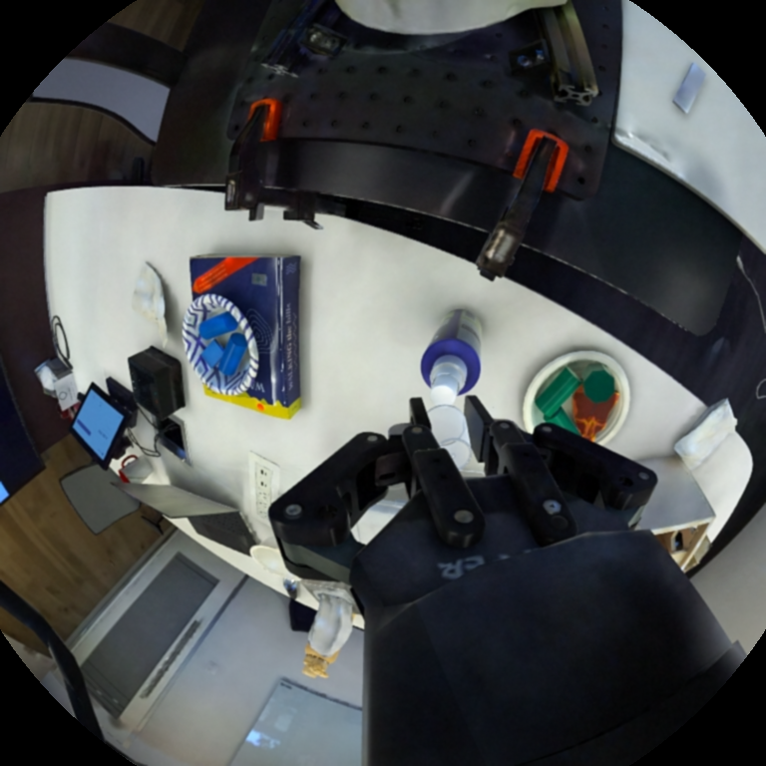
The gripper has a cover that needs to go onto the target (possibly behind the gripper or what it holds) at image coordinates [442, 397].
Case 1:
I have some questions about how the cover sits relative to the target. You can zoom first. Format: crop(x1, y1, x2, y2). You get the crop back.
crop(380, 390, 510, 520)
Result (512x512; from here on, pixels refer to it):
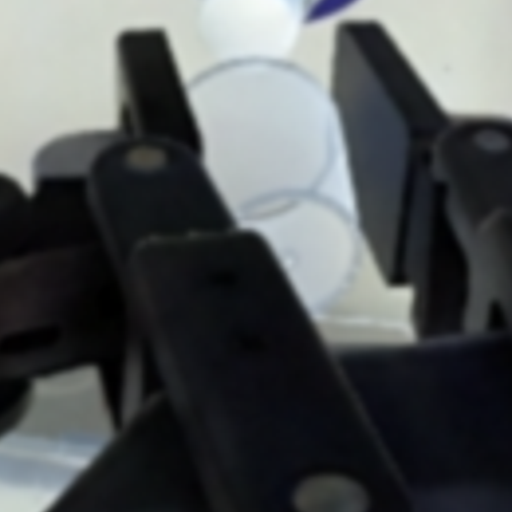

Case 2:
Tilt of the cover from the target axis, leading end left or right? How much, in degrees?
14 degrees left

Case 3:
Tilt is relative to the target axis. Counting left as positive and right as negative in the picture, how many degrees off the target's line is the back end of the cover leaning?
-14°

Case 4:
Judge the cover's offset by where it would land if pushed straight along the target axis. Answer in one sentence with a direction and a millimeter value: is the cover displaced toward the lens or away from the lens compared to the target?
It is displaced 4 mm toward the lens.

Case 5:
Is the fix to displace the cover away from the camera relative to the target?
Yes

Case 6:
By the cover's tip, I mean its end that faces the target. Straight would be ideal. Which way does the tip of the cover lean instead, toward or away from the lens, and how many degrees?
Away from the lens, 8°

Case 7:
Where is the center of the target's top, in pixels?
(246, 29)

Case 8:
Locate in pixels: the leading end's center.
(249, 140)

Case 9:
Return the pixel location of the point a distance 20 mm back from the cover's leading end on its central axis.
(271, 212)

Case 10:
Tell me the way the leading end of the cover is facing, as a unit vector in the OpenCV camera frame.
[0.03, -0.33, 0.94]

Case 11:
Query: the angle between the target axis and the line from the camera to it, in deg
28

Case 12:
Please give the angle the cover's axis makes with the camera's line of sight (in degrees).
28

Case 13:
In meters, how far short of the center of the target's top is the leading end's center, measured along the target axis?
0.040 m

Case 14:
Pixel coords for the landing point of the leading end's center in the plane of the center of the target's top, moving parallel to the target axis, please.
(279, 16)

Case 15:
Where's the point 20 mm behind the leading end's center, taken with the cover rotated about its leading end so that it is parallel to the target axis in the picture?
(228, 222)

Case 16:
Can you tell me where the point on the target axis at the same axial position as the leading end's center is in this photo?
(209, 153)
